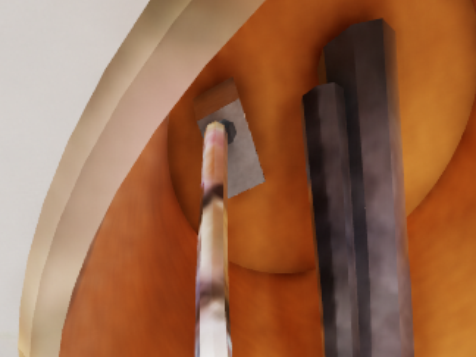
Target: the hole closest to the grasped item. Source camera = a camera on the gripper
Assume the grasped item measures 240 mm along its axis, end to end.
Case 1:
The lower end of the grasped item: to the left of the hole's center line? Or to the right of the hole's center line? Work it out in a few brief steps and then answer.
Leading end at (215, 134), hole at (223, 133)
Gap along the axis ≈ 1.3 mm
Pushed straight in, it lands at (215, 132)
Its miss has a component of 8.2 px left
Scale that way ≈ 2.24 px/mm
Offset = 8.2 / 2.24 = 3.7 mm
Answer: Left
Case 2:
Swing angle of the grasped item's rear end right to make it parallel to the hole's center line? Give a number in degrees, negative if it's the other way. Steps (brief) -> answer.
Leading end at (215, 134)
50 mm back along its center line: (217, 197)
If it were straight, that would be at (227, 192)
The difference has a component of 11.4 px left
At about 2.65 px/mm, that's 11.4 / 2.65 = 4.3 mm
Its rear end leans asin(4.3 / 50) = 5° that way, so its leading end points right
Answer: 5
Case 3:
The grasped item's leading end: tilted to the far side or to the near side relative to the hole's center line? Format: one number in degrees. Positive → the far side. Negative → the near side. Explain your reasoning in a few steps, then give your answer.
If it were straight, the grasped item would be seen about 23° from end-on
It's seen about 24° from end-on
Its rear end leans 24 - 23 = 1° to the far side, so its leading end points to the near side
Answer: -1
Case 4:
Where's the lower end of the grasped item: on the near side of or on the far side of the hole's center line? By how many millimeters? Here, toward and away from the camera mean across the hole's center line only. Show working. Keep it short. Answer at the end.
Leading end at (215, 134), hole at (223, 133)
Gap along the axis ≈ 1.3 mm
Pushed straight in, it lands at (215, 132)
Its miss has a component of 3.0 px to the near side
Scale that way ≈ 2.41 px/mm
Offset = 3.0 / 2.41 = 1.2 mm
Answer: 1.2 mm to the near side
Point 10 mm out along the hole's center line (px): (226, 143)
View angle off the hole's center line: 23°
